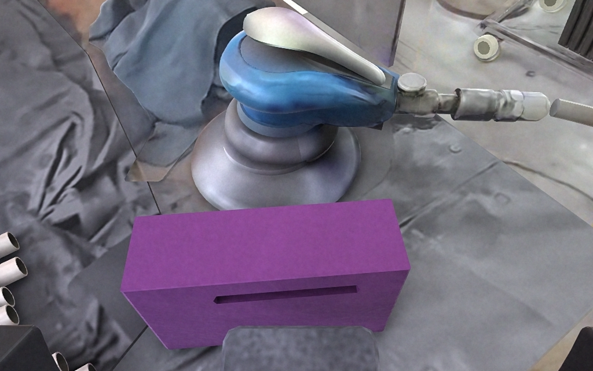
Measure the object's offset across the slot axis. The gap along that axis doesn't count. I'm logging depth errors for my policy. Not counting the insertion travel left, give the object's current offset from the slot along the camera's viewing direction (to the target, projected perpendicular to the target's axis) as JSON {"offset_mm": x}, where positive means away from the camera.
{"offset_mm": -1.9}
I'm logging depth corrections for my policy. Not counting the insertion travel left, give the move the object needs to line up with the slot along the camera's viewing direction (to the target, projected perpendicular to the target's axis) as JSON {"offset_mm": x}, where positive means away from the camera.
{"offset_mm": 1.9}
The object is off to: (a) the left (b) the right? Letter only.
b
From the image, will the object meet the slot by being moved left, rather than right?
Yes
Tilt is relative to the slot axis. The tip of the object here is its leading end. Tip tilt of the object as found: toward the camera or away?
As found, the tip is tilted 3° toward the camera.
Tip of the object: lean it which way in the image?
Left
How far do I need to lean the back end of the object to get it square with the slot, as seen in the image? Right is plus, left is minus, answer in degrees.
5°
